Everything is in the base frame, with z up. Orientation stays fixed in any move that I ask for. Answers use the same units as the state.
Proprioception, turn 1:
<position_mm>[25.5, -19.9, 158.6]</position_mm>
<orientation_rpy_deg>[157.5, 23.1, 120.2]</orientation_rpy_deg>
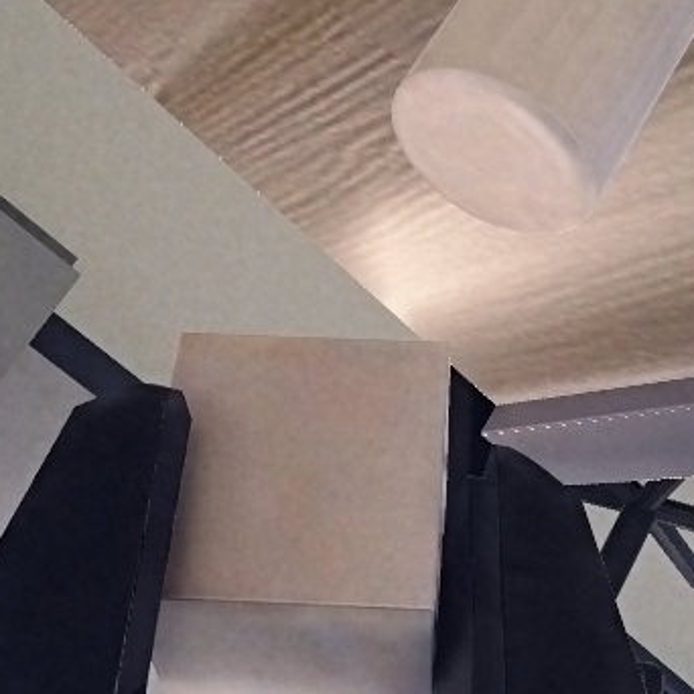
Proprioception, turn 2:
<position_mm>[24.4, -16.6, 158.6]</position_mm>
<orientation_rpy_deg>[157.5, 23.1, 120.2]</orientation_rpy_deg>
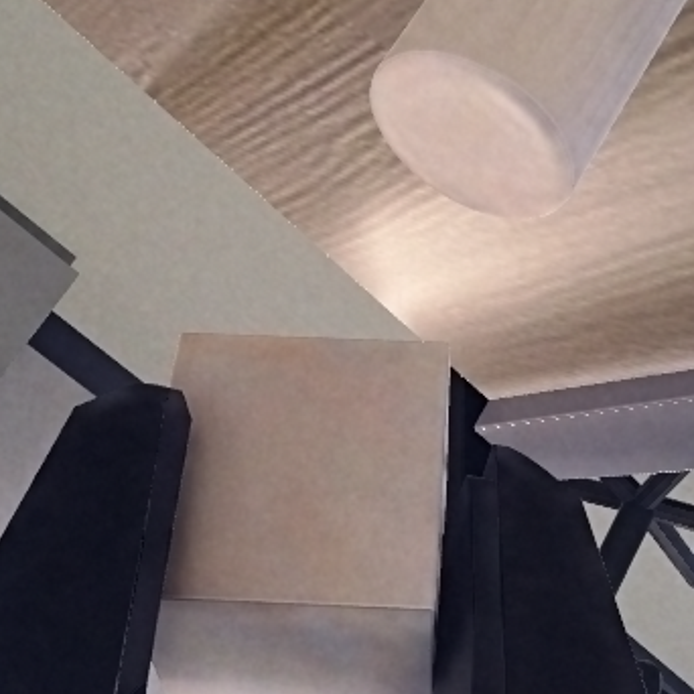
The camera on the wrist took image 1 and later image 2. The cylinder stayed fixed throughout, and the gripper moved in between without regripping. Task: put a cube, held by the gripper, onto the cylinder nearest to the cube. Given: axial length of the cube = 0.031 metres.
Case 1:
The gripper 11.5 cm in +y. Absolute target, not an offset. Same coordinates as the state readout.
[24.4, 98.4, 158.6]
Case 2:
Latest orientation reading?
[157.5, 23.1, 120.2]
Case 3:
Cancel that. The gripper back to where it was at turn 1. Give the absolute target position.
[25.5, -19.9, 158.6]
